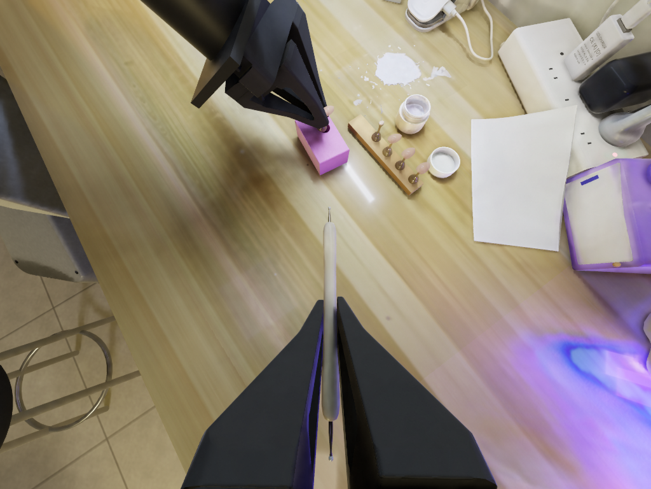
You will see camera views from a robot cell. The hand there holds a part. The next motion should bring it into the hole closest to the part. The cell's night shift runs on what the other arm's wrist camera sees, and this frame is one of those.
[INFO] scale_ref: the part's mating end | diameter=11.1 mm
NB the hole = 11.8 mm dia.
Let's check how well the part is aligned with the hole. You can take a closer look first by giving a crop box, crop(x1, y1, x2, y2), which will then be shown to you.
crop(270, 80, 370, 180)
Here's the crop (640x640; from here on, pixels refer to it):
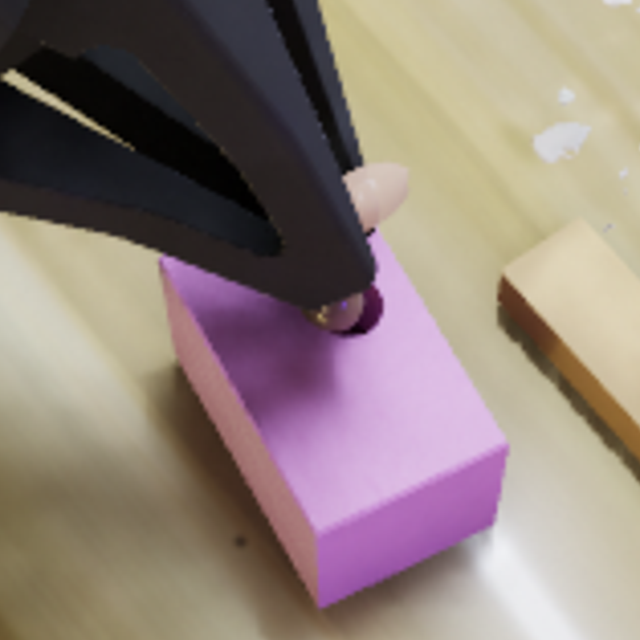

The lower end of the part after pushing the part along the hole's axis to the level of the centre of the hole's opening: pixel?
[328, 313]

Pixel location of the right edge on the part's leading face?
[361, 306]

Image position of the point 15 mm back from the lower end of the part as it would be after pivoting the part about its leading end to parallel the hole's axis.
[327, 231]

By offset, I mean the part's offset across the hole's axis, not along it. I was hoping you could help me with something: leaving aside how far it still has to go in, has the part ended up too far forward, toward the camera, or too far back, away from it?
forward

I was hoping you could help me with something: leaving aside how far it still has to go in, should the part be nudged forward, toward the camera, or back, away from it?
back

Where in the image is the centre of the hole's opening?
[349, 306]

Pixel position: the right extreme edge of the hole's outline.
[384, 306]

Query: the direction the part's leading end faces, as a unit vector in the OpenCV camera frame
[-0.24, 0.11, 0.96]

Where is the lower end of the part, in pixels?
[328, 301]

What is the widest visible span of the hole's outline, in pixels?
70

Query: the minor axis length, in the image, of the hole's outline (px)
61

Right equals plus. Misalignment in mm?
-3.5 mm

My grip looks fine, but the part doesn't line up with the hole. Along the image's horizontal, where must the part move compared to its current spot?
To the right of it.

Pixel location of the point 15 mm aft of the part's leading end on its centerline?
[349, 239]
